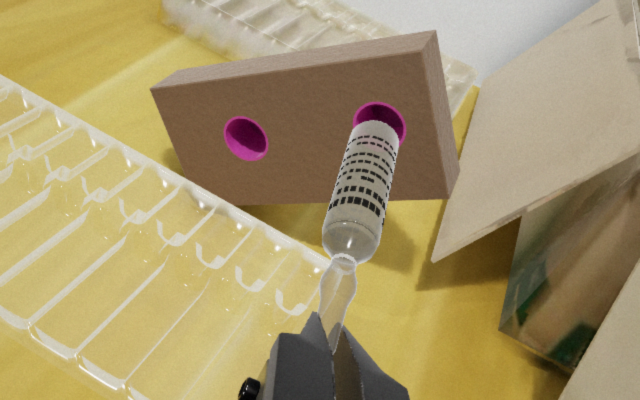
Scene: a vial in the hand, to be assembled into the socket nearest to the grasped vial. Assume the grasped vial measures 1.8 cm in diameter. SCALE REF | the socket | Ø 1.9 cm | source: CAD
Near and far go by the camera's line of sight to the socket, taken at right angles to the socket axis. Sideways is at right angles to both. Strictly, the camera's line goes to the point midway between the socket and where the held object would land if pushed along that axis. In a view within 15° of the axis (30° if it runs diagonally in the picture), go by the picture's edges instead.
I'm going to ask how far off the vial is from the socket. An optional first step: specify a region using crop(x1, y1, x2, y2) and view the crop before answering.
crop(240, 70, 440, 270)
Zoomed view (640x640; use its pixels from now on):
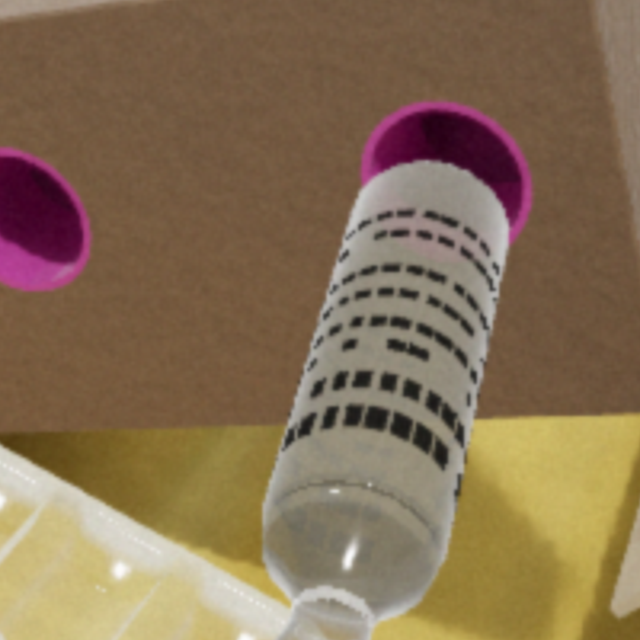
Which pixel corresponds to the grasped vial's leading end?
(431,220)
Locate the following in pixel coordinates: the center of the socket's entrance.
(445,184)
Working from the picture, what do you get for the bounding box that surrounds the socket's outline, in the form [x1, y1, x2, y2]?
[369, 110, 523, 254]
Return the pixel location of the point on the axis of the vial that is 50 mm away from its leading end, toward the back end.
(354,532)
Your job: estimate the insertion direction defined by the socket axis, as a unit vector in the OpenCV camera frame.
[0.37, -0.52, 0.77]
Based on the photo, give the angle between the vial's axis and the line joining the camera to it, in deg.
37 degrees
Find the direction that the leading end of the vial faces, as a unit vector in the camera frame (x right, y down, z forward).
[0.21, -0.66, 0.72]
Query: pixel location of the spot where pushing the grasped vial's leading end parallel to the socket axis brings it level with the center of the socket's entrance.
(463,172)
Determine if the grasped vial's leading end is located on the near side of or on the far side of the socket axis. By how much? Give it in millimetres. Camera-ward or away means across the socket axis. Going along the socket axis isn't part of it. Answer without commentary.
Near side, 2.7 mm
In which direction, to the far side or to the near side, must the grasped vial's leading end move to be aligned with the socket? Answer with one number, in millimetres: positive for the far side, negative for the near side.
2.7
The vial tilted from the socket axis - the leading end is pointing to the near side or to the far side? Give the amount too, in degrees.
Near side, 3 degrees
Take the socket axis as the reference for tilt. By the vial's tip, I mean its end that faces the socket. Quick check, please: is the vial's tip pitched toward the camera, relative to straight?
Yes
